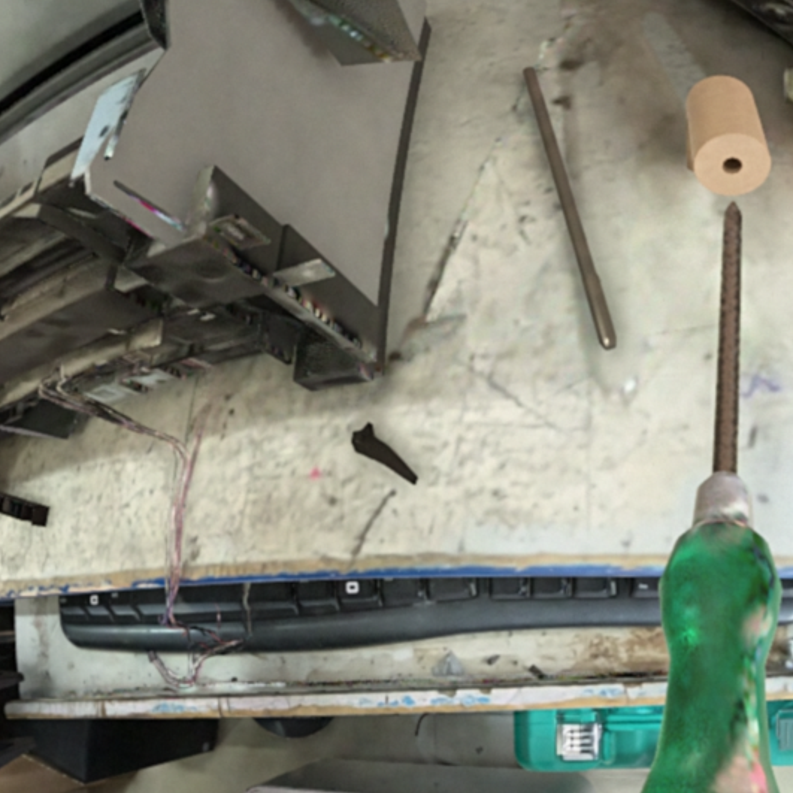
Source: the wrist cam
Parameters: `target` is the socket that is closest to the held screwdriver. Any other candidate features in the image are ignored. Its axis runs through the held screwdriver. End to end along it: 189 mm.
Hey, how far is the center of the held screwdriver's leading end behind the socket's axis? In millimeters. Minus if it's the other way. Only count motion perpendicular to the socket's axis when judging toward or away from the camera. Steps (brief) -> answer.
Leading end at (732, 203), socket at (732, 165)
Gap along the axis ≈ 21.5 mm
Pushed straight in, it lands at (725, 164)
Its miss has a component of 2.1 px toward the viewer
Scale that way ≈ 2.83 px/mm
Offset = 2.1 / 2.83 = 0.7 mm
So: -0.7
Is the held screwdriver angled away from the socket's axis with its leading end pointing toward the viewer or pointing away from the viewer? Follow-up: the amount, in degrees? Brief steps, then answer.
If it were straight, the held screwdriver would be seen about 34° from end-on
It's seen about 34° from end-on
Its tail end leans 34 - 34 = 0°
So: 0 deg
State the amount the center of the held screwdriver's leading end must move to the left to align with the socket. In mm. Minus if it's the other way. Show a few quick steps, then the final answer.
Leading end at (732, 203), socket at (732, 165)
Gap along the axis ≈ 21.5 mm
Pushed straight in, it lands at (725, 164)
Its miss has a component of 6.0 px to the left
Scale that way ≈ 3.55 px/mm
Offset = 6.0 / 3.55 = 1.7 mm
So: -1.7
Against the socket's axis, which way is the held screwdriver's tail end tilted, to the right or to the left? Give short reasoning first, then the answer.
Leading end at (732, 203)
50 mm back along its center line: (729, 330)
If it were straight, that would be at (753, 327)
The difference has a component of 23.4 px to the left
At about 4.64 px/mm, that's 23.4 / 4.64 = 5.0 mm
Its tail end leans asin(5.0 / 50) = 6° that way, so its leading end points to the right
So: left
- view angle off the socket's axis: 31 deg
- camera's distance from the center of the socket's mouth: 21.3 cm
